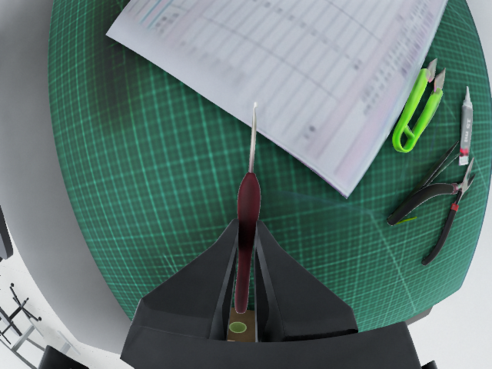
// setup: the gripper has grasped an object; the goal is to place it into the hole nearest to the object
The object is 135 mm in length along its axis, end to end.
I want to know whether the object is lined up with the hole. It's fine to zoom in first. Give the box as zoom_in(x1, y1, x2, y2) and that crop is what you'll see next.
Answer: zoom_in(190, 260, 290, 360)
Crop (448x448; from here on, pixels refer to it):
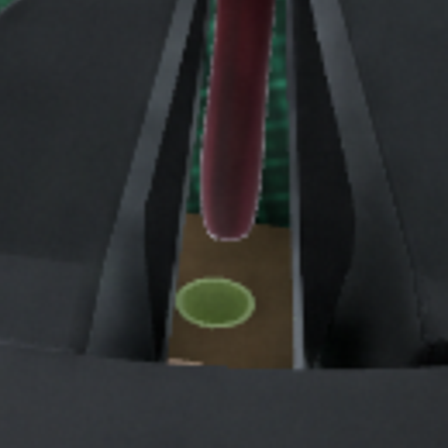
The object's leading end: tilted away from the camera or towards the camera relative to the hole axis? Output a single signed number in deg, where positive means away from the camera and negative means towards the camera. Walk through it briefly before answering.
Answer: Leading end at [227, 233]
30 mm back along its center line: [237, 99]
If it were straight, that would be at [234, 100]
The difference has a component of 0.6 px away from the camera
At about 4.6 px/mm, that's 0.6 / 4.6 = 0.1 mm
Its rear end leans asin(0.1 / 30) = 0° that way
Answer: 0
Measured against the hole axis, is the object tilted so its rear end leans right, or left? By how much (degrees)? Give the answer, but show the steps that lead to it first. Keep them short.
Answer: Leading end at [227, 233]
30 mm back along its center line: [237, 99]
If it were straight, that would be at [234, 100]
The difference has a component of 3.6 px right
At about 7.14 px/mm, that's 3.6 / 7.14 = 0.5 mm
Its rear end leans asin(0.5 / 30) = 1° that way, so its leading end points left
Answer: 1° right
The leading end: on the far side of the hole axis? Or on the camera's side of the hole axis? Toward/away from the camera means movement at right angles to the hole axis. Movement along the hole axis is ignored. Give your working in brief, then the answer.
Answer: Leading end at [227, 233], hole at [215, 302]
Gap along the axis ≈ 29.3 mm
Pushed straight in, it lands at [222, 331]
Its miss has a component of 29.1 px towards the camera
Scale that way ≈ 4.21 px/mm
Offset = 29.1 / 4.21 = 6.9 mm
Answer: camera's side
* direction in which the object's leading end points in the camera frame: [-0.06, 0.96, 0.26]
